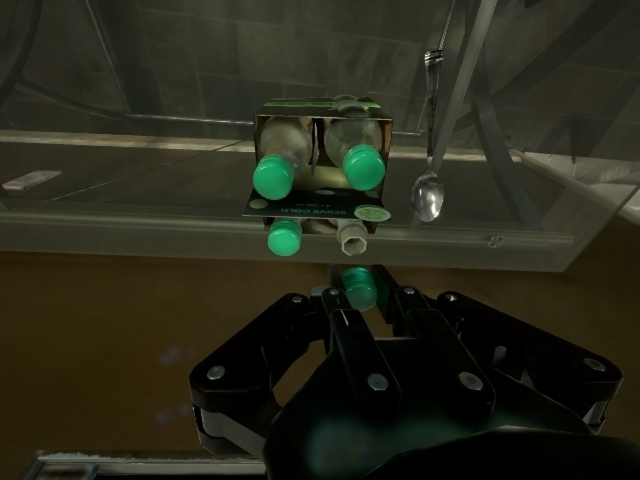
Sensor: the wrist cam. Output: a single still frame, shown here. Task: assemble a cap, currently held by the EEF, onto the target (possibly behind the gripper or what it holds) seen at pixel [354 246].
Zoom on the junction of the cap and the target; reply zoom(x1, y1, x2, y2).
zoom(290, 220, 400, 330)
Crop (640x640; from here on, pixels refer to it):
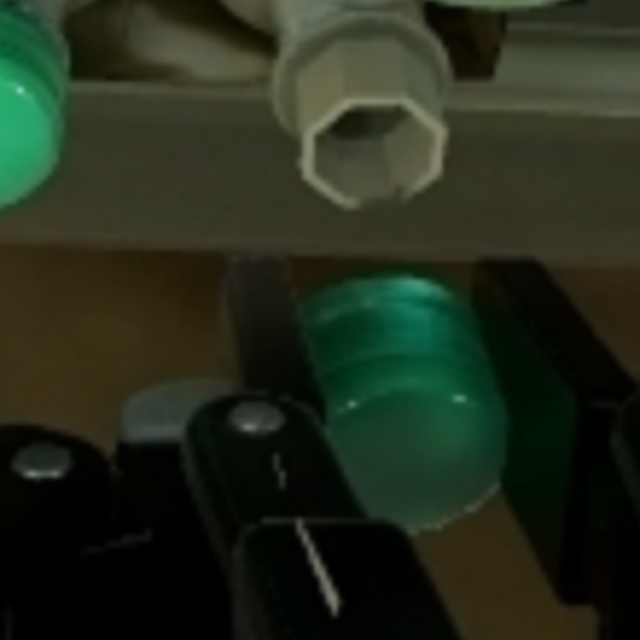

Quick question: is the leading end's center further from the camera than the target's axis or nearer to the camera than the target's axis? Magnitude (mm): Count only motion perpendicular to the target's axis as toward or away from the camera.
0 mm

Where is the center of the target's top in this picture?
x=372, y=153

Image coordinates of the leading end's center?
x=374, y=352

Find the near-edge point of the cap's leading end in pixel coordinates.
x=360, y=275

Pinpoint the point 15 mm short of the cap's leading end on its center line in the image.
x=395, y=454

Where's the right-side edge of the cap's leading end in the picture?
x=482, y=333

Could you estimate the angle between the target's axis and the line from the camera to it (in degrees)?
39.7 deg

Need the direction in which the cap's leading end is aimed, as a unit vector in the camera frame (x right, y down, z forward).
[-0.04, -0.61, 0.79]

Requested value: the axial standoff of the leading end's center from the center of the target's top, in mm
35 mm

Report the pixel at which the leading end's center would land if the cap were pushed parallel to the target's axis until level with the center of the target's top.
x=343, y=160
